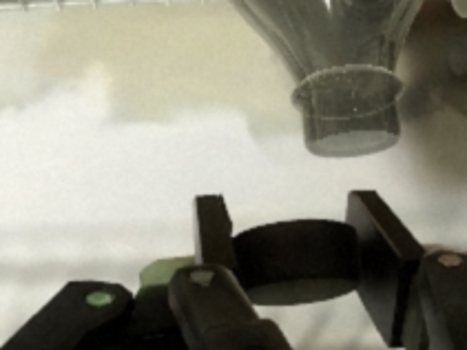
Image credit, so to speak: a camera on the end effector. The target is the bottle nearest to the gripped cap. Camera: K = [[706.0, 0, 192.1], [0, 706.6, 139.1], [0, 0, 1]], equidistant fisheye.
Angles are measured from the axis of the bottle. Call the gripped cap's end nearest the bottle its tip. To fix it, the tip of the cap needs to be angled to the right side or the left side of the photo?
It needs to be angled to the right side.
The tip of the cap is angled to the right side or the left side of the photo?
It is angled to the left side.
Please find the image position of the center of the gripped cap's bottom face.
(292, 239)
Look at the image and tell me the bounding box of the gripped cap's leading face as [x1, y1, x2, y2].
[227, 218, 357, 257]
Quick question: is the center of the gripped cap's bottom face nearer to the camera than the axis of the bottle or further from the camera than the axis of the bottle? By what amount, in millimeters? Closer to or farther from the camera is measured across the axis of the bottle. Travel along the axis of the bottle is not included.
nearer, 8.4 mm
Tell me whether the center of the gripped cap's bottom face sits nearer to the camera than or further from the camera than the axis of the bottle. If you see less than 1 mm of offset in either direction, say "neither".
nearer
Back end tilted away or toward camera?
toward
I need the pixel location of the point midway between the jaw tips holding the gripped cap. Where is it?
(284, 229)
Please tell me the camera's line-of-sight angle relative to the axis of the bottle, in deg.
73°
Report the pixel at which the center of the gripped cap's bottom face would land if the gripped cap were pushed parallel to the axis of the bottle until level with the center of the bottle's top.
(285, 141)
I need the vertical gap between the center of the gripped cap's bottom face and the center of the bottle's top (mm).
23.7 mm
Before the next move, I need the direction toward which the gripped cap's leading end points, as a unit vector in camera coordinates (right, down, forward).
[-0.05, -0.90, 0.43]
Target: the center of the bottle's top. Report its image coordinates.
(353, 145)
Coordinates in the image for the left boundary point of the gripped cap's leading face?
(228, 246)
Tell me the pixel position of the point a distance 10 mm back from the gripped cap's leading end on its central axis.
(296, 281)
